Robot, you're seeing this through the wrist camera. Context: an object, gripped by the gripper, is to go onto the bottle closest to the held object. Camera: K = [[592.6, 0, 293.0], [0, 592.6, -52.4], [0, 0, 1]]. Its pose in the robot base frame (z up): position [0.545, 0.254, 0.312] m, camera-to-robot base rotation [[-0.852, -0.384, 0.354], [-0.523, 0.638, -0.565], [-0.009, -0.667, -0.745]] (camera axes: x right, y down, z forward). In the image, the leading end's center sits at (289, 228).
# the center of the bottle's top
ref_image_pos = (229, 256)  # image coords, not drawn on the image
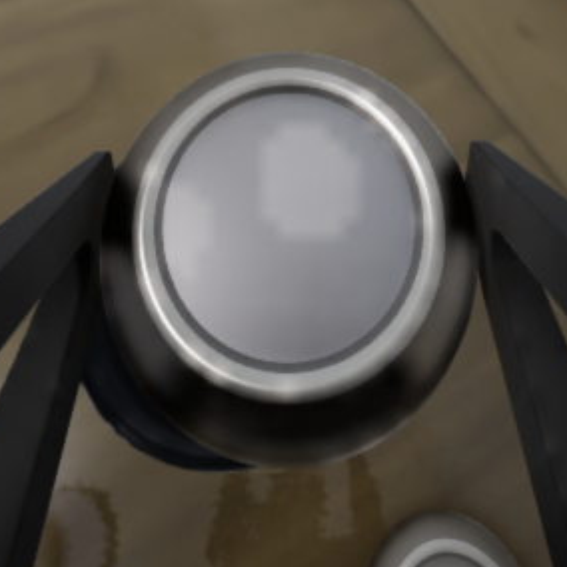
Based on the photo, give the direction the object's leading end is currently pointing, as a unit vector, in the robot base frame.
[0.04, -0.05, -1.00]
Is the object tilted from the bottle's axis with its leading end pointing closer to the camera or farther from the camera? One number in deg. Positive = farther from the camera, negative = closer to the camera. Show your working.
If it were straight, the object would be seen about 17° from end-on
It's seen about 13° from end-on
Its tail end leans 17 - 13 = 4° closer to the camera, so its leading end points farther from the camera
Final answer: 4
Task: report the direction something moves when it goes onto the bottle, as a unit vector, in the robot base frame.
[0.00, 0.00, -1.00]
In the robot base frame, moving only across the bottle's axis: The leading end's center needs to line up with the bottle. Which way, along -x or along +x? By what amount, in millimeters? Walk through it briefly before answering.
Move right ≈ -11.4 mm, along [-0.71, -0.70, 0.00]
Move farther from the camera ≈ -0.2 mm, along [0.70, -0.71, 0.00]
x: -11.4 × -0.71 + -0.2 × 0.7 = 8.0 mm
Final answer: +x, 8.0 mm
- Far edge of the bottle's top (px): (208, 109)
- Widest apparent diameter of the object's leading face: 404 px
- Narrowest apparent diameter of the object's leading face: 366 px
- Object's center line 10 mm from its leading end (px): (288, 213)
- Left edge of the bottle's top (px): (61, 298)
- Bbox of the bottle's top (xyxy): [61, 107, 391, 473]
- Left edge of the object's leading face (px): (105, 274)
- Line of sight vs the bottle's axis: 16°
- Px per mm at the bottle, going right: 5.6
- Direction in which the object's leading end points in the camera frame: [0.00, 0.62, 0.79]
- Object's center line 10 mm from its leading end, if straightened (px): (288, 209)
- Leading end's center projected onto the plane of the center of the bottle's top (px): (289, 240)
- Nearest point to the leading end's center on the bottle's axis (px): (225, 245)
